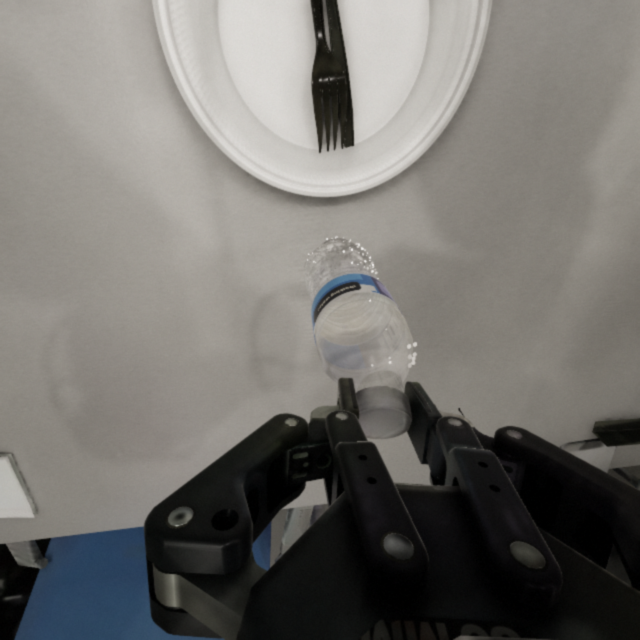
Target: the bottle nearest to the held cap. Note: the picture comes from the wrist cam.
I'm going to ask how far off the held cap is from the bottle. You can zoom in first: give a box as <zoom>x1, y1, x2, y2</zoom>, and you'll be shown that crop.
<zoom>310, 330, 440, 460</zoom>
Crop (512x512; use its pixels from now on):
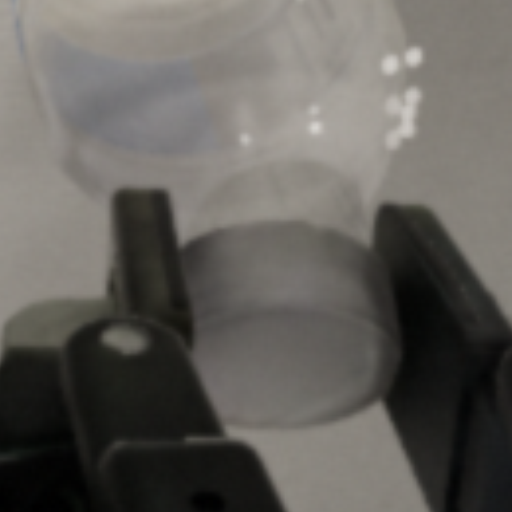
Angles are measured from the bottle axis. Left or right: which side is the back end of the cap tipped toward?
Left
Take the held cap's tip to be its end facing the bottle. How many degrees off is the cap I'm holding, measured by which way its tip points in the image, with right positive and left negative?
11.3°
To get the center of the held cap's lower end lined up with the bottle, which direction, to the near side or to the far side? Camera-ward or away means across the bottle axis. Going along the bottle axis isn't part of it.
Far side
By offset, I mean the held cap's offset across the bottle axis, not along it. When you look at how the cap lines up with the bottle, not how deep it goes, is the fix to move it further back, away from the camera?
Yes
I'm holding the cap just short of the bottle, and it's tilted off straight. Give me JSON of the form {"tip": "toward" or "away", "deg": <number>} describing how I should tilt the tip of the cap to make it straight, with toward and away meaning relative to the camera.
{"tip": "away", "deg": 9.9}
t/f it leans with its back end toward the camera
false
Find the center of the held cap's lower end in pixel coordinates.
(269, 286)
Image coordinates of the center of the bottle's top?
(293, 277)
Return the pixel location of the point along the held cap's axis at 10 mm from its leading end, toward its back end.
(276, 358)
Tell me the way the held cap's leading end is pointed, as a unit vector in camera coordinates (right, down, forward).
[0.04, -0.68, 0.73]
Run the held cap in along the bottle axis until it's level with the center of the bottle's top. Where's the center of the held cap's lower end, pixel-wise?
(259, 257)
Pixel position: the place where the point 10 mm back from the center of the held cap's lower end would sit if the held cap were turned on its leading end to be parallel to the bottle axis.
(289, 346)
